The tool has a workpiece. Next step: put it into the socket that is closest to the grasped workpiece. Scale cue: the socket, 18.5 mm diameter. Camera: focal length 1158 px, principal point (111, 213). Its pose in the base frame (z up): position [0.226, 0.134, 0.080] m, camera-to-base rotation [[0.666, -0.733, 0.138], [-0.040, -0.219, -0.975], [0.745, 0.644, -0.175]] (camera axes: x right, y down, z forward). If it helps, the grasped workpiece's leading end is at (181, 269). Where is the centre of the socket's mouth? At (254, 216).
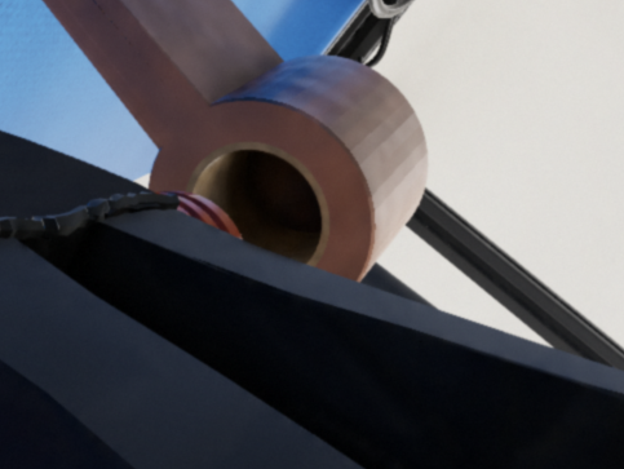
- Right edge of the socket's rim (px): (321, 227)
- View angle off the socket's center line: 28°
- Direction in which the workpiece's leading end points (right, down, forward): [0.52, -0.05, 0.85]
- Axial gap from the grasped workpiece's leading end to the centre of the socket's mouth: 33 mm
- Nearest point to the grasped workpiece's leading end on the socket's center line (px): (148, 307)
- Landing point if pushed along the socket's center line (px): (283, 183)

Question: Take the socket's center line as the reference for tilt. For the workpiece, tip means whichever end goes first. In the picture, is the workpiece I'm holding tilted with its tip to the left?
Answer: No

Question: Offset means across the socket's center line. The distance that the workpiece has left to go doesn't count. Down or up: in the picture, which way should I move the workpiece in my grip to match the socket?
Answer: down

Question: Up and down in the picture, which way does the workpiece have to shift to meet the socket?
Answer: Down

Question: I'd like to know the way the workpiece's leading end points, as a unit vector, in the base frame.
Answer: [0.50, -0.84, 0.21]

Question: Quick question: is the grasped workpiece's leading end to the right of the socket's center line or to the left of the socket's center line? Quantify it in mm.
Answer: 4 mm right

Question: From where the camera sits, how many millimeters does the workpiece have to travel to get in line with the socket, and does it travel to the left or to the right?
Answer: 4 mm, to the left

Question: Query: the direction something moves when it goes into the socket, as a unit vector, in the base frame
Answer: [0.64, -0.77, 0.00]

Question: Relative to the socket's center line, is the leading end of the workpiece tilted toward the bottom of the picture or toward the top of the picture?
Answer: Down

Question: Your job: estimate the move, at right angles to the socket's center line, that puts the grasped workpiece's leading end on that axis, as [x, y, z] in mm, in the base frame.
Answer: [-5.0, -4.2, -0.3]
